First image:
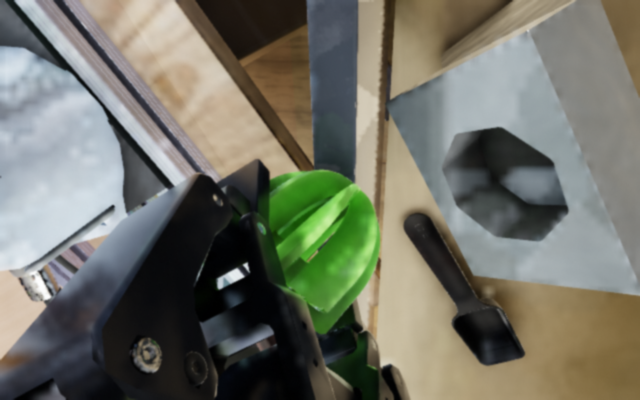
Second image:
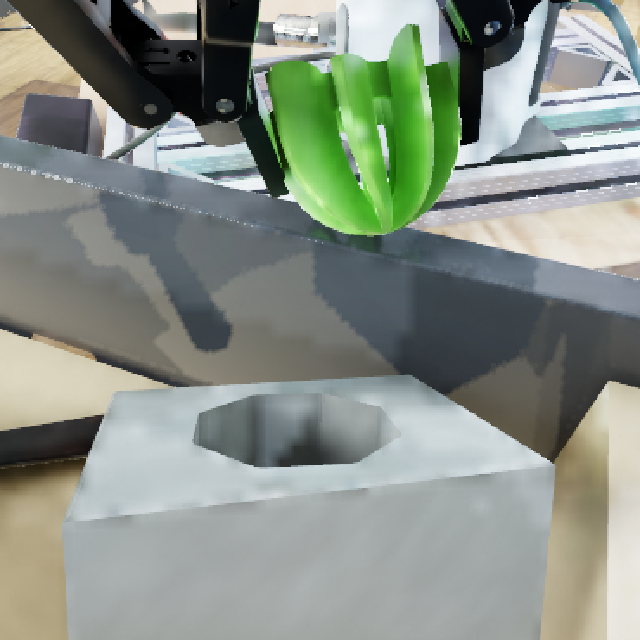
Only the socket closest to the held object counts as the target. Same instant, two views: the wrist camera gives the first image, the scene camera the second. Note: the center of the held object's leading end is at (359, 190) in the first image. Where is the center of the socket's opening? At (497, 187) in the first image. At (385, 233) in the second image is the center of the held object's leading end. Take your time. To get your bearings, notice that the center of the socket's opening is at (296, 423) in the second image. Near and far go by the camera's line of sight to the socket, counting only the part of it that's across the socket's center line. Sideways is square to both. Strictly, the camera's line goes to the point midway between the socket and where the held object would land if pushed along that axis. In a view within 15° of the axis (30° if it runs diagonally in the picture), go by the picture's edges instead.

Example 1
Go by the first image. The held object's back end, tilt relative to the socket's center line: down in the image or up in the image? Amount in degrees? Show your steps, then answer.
Leading end at (359, 190)
30 mm back along its center line: (307, 241)
If it were straight, that would be at (303, 230)
The difference has a component of 9.5 px down in the image
At about 2.55 px/mm, that's 9.5 / 2.55 = 3.7 mm
Its back end leans asin(3.7 / 30) = 7° that way, so its leading end points up in the image
=> down, 7 degrees
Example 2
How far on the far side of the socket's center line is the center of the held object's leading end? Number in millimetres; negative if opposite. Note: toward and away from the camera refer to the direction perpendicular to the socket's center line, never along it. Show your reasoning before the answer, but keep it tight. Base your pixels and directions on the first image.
The first image: leading end at (359, 190), socket at (497, 187)
The second image: leading end at (385, 233), socket at (296, 423)
Let g be the gap along the axis, d the offset away from the first image's camera, and s the offset downward in the first image
s ≈ -35.0 mm
In the first image it looks 38.8 mm out along the axis: 0.72 g + 0.69 d + 0.09 s = 38.8
In the second image it looks 58.8 mm out along the axis: 0.94 g + 0.29 d - 0.19 s = 58.8
Solving: g = 54.2 mm, d = 4.3 mm
=> 4.3
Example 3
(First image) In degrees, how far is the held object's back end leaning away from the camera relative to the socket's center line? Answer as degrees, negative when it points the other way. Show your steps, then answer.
If it were straight, the held object would be seen about 60° from end-on
It's seen about 72° from end-on
Its back end leans 72 - 60 = 12° away from the camera, so its leading end points towards the camera
=> 12
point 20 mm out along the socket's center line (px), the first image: (470, 210)
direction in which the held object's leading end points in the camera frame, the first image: [0.71, -0.67, 0.22]
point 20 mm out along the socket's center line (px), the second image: (297, 355)
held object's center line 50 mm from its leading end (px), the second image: (352, 76)
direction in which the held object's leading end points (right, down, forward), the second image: [0.21, 0.98, 0.04]
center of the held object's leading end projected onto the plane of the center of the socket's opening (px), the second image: (378, 399)
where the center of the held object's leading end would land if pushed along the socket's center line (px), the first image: (441, 133)
